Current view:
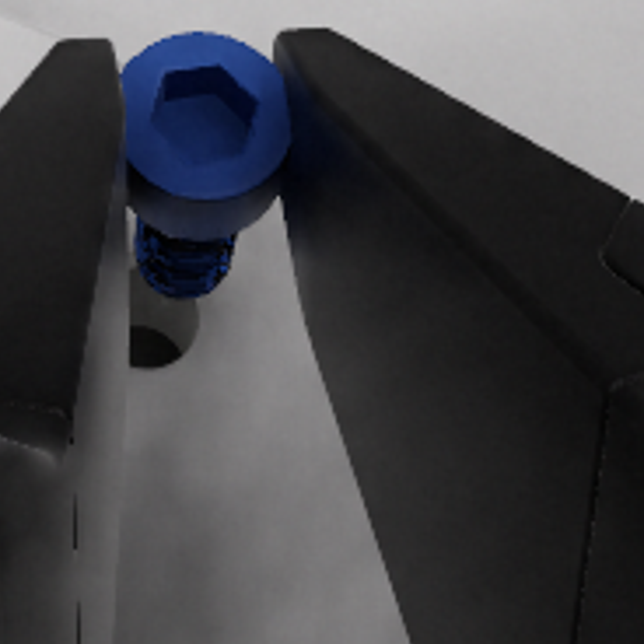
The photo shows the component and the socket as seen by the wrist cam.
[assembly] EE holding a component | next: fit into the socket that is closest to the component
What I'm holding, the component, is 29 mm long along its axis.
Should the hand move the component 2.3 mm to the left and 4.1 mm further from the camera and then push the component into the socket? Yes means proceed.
No. That move goes the wrong way. Swing the component's upper end 4° further from the camera, pivoting on its leading end. Shift the component 2.3 mm to the left and 4.1 mm nearer to the camera. Then push it straight in.
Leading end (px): x=182, y=251
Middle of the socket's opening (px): x=145, y=316
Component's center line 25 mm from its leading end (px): x=200, y=131
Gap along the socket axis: 5.5 mm
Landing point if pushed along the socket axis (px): x=178, y=277
